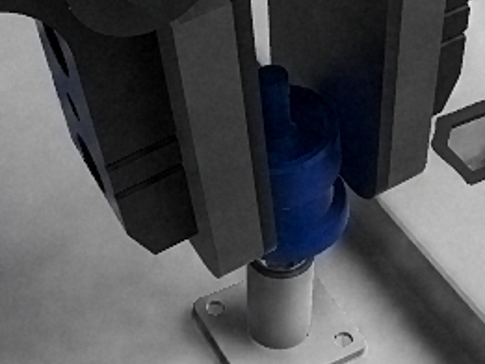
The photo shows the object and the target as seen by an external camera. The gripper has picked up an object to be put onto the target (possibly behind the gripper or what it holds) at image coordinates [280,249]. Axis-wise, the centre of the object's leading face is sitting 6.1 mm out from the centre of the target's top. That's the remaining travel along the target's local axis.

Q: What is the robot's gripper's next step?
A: Tilt the object's upper end 5.9 degrees right and 4.5 degrees away from the camera, pivoting on its bottom. Shift the object 0.6 mm left. Then push it straight on.
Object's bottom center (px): (286, 214)
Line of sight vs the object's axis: 39.4 degrees
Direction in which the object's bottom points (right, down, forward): [-0.02, 0.75, 0.66]
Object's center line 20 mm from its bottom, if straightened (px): (292, 80)
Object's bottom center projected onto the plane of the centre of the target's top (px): (285, 249)
